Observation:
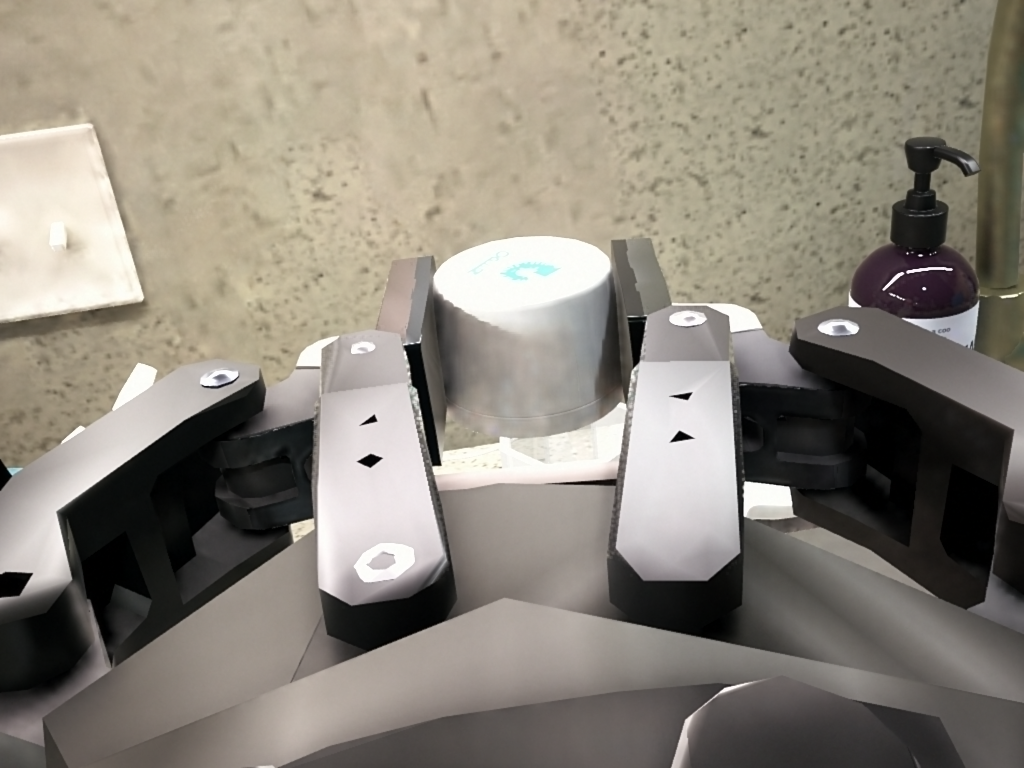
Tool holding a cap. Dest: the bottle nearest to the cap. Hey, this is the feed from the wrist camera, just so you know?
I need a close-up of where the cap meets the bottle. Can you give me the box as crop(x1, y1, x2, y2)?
crop(390, 120, 760, 490)
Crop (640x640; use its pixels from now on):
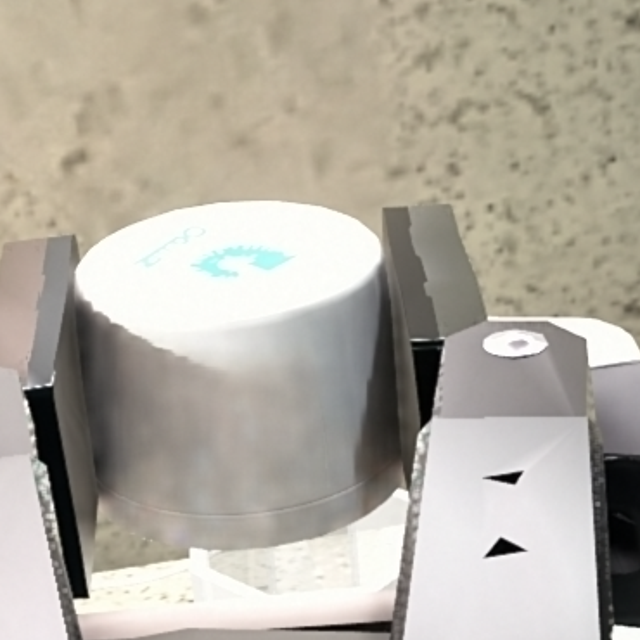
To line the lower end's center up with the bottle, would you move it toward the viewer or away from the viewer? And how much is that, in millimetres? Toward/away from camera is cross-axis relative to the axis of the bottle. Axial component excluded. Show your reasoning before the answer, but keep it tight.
Lower end at (248, 467), bottle at (310, 534)
Gap along the axis ≈ 9.7 mm
Pushed straight on, it lands at (257, 549)
Its miss has a component of 9.8 px toward the viewer
Scale that way ≈ 4.94 px/mm
Offset = 9.8 / 4.94 = 2.0 mm
Answer: Away, 2.0 mm
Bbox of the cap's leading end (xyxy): [88, 394, 409, 552]
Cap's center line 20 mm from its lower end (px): (229, 286)
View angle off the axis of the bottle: 59 deg
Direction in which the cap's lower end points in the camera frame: [0.10, 0.87, 0.48]
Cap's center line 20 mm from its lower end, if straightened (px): (229, 285)
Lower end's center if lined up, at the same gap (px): (303, 453)
